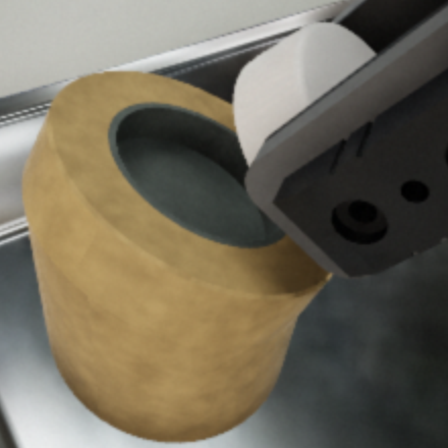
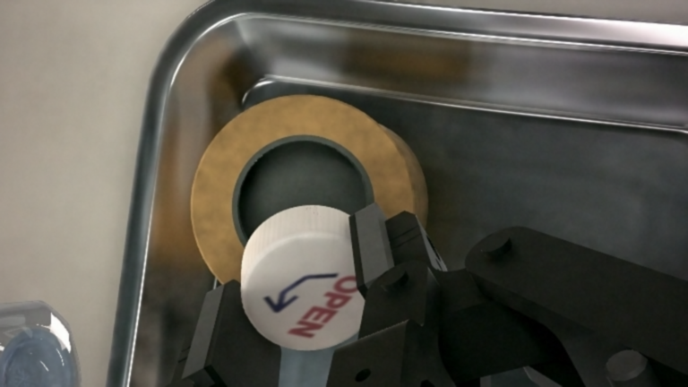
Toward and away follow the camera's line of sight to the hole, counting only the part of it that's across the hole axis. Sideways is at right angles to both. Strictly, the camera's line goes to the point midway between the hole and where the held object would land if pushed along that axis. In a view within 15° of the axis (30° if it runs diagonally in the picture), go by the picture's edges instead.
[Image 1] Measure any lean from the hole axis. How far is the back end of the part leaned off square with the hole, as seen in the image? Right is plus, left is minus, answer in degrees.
22°
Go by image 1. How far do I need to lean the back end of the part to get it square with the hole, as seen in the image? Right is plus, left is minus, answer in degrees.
-22°
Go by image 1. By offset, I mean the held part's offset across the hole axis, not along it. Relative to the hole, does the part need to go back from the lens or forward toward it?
Back from the lens, 5 mm.
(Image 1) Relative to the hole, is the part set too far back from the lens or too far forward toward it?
Too far forward toward the lens, 5 mm.
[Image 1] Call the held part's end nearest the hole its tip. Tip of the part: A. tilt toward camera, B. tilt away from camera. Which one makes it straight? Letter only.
A
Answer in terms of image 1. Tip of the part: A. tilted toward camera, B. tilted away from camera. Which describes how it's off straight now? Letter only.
B
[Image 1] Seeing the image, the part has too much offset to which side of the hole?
The right
